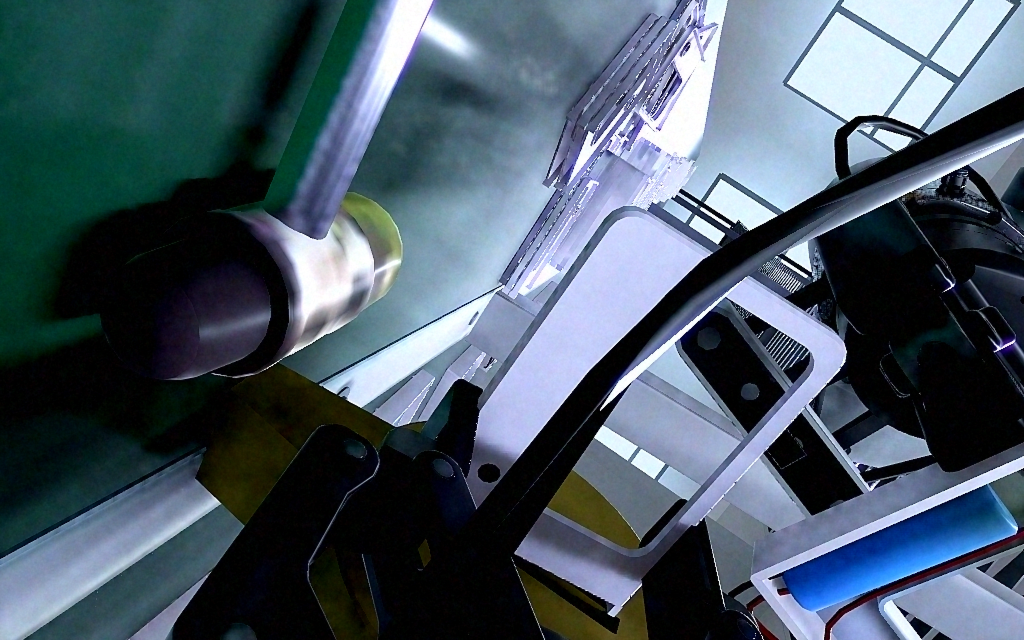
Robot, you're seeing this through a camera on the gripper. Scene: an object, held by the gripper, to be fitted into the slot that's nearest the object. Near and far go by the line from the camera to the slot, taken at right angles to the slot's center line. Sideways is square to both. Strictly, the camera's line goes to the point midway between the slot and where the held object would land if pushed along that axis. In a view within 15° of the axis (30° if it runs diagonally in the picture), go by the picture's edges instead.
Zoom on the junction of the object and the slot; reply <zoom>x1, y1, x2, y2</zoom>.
<zoom>270, 140, 770, 640</zoom>
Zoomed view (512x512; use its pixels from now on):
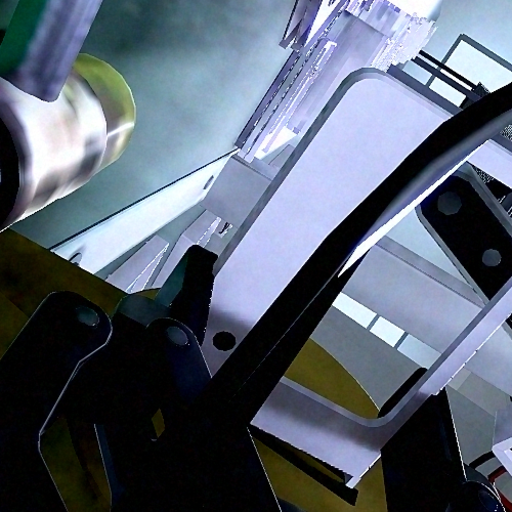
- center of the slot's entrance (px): (252, 426)
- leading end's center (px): (248, 429)
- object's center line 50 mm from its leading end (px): (357, 294)
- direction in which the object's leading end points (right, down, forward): [-0.53, 0.77, 0.37]
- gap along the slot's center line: 2.5 mm
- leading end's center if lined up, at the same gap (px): (257, 420)
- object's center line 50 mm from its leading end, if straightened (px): (347, 297)
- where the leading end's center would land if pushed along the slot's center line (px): (244, 434)
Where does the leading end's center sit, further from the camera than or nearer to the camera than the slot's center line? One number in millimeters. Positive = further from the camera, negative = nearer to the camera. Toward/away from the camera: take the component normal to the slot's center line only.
-4.9
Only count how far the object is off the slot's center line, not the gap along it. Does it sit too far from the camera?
No.
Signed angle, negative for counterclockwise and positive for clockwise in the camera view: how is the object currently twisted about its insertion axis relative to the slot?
-16°
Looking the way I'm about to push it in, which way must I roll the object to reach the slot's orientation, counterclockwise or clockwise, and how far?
Clockwise, 16°.
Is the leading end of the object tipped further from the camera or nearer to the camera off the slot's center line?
nearer
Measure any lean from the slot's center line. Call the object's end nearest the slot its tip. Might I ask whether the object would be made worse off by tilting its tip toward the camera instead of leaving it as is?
Yes
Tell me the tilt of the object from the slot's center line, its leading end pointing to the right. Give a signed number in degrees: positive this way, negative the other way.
-2
